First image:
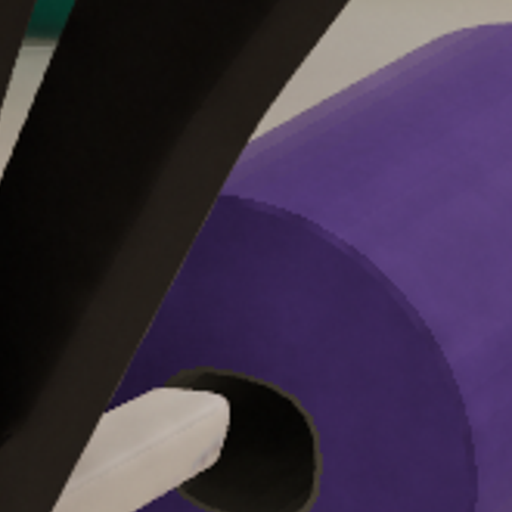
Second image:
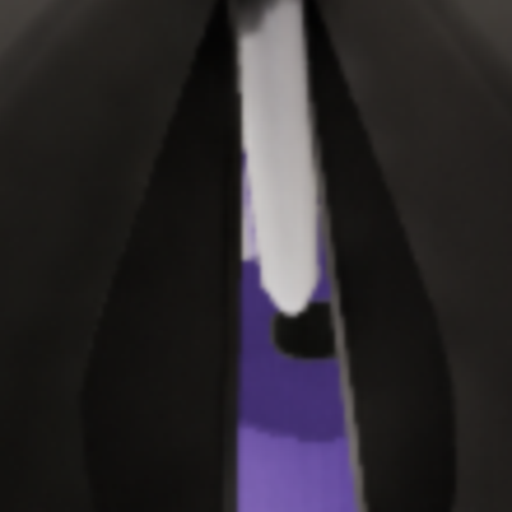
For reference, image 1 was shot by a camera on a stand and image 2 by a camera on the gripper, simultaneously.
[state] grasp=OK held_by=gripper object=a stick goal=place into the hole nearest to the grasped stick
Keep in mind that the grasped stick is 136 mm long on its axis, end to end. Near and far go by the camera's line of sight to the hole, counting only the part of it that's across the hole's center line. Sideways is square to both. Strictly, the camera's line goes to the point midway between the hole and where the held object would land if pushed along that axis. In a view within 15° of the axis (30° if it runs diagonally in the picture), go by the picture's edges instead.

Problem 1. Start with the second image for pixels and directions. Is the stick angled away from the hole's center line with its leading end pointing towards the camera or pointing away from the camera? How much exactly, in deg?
away, 5°
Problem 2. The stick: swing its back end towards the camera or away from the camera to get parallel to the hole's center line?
away
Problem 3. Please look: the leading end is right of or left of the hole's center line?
left
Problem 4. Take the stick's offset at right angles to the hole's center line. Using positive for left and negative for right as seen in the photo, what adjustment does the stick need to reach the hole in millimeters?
-3.0 mm
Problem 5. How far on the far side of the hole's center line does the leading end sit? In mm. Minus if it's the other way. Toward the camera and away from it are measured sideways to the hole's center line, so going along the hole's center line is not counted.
-6.7
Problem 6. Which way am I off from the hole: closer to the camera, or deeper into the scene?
Closer to the camera.
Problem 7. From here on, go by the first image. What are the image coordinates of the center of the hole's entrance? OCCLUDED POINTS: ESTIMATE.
(237, 446)
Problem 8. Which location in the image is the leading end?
(211, 412)
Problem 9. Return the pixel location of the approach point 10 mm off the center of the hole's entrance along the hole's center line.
(158, 502)
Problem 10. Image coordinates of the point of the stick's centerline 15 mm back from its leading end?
(83, 480)
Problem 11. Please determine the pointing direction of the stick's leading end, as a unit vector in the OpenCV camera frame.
[0.42, -0.25, 0.87]
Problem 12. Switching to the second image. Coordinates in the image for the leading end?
(292, 305)
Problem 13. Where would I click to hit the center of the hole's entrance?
(321, 329)
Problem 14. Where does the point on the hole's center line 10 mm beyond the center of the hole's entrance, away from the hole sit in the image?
(317, 260)
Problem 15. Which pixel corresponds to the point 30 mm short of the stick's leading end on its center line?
(274, 55)
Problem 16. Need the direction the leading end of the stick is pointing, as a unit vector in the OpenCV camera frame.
[0.06, 0.72, 0.69]
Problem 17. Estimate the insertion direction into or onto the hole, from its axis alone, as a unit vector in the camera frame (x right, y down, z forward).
[0.06, 0.77, 0.63]
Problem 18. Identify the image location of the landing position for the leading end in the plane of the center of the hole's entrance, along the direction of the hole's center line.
(297, 372)
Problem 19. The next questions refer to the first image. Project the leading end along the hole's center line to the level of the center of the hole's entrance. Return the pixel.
(287, 360)
